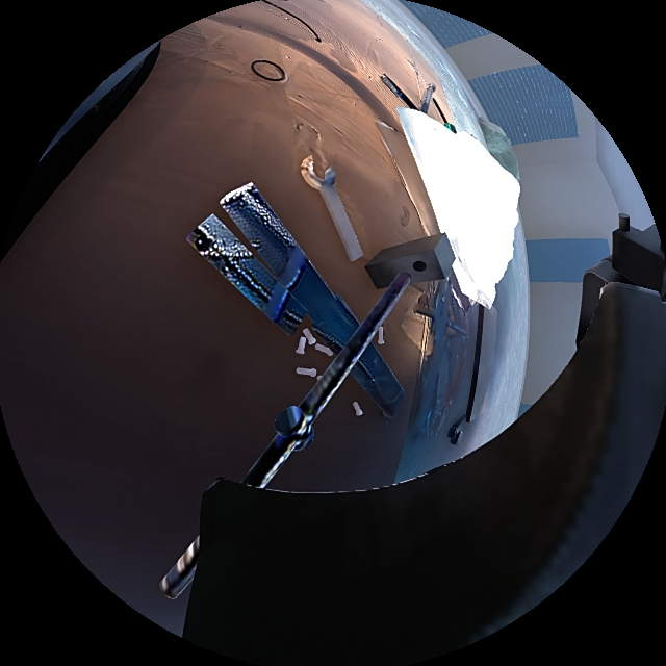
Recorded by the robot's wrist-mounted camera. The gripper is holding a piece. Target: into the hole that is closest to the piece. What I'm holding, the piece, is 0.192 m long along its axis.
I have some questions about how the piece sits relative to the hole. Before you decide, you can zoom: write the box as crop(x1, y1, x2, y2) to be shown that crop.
crop(350, 220, 460, 330)
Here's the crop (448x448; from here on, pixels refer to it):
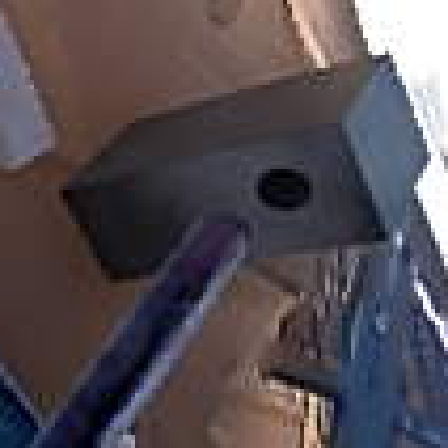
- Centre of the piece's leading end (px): (223, 230)
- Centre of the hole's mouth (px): (284, 189)
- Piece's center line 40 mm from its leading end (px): (103, 410)
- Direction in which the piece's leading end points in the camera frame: [0.54, -0.67, 0.51]
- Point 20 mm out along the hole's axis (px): (236, 256)
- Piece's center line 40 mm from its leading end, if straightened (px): (85, 410)
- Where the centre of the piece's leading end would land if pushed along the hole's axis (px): (273, 164)
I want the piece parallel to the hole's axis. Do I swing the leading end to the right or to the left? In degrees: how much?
Right, 2 degrees
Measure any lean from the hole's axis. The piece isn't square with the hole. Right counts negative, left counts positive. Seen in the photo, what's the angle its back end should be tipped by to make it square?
2°
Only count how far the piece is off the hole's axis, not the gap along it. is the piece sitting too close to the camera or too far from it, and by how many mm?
too close to the camera, 2.8 mm
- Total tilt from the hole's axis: 4 degrees
